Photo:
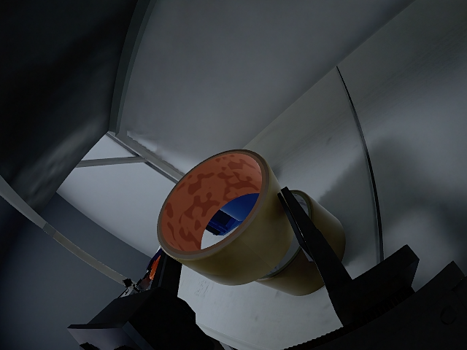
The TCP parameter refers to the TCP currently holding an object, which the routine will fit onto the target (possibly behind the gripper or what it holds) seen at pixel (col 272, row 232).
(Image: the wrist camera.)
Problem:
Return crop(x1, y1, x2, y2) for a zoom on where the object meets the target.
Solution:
crop(160, 160, 350, 350)
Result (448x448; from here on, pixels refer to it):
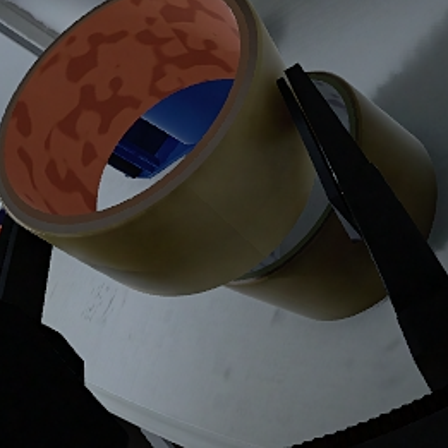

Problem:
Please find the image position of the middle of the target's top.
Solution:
(264, 172)

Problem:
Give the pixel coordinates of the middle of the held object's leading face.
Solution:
(190, 170)

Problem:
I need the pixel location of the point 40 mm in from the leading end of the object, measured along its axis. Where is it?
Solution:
(123, 100)

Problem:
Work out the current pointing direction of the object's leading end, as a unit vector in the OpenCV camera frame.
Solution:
[0.49, 0.66, 0.57]

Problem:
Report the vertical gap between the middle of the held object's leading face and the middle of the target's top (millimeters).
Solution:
25.0 mm

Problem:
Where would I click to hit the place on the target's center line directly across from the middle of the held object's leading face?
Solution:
(210, 139)

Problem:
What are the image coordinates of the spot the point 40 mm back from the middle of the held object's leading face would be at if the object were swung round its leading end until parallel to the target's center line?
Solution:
(87, 109)

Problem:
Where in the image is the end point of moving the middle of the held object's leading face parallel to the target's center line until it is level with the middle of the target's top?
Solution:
(246, 201)

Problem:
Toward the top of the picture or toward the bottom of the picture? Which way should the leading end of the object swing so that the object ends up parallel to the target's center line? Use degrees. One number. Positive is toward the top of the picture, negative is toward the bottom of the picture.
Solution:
11

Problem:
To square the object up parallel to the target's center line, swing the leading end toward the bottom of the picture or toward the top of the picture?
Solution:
up

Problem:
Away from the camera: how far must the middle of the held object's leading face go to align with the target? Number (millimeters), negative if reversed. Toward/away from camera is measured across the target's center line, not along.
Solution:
-0.8

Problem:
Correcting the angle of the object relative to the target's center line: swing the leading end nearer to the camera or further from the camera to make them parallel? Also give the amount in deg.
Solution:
nearer, 24°

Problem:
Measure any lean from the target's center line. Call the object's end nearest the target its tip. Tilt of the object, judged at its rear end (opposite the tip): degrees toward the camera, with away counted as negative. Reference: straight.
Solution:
24°

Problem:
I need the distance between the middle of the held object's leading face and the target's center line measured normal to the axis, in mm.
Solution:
12.0 mm
